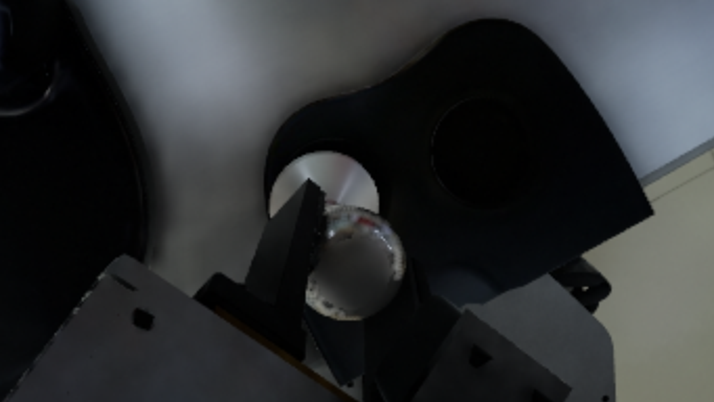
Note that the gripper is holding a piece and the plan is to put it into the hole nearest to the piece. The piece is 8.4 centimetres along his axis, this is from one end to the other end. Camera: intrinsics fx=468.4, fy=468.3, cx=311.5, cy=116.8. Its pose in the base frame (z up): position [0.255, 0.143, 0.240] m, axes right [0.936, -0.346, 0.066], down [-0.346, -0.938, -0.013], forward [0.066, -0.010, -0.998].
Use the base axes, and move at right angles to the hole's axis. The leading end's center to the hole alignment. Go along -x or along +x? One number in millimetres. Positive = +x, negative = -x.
6.8
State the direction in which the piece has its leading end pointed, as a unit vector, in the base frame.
[0.01, 0.14, -0.99]
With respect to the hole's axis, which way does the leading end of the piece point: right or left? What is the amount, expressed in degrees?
left, 2 degrees
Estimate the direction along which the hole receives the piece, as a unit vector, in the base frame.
[0.00, 0.00, -1.00]
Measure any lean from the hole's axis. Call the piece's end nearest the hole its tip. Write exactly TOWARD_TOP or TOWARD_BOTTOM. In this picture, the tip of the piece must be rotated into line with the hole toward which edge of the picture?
TOWARD_BOTTOM
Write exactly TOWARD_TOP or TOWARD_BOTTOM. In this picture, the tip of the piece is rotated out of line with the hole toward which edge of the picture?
TOWARD_TOP
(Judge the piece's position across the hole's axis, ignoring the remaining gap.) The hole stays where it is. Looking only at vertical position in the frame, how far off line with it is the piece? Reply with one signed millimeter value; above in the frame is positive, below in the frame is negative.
-2.2 mm
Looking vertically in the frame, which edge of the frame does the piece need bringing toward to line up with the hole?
The top edge
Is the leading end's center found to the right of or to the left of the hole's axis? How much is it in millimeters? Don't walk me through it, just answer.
left, 6.4 mm
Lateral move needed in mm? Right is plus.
6.4 mm
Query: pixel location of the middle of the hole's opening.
[333, 196]
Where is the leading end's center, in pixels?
[323, 204]
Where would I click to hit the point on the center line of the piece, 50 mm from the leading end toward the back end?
[338, 239]
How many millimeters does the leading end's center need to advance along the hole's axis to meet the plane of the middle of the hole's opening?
Can't tell exactly when looking along the axis: about 0 to 18 mm. A side view would settle it.
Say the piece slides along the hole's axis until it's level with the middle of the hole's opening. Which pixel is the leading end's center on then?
[321, 200]
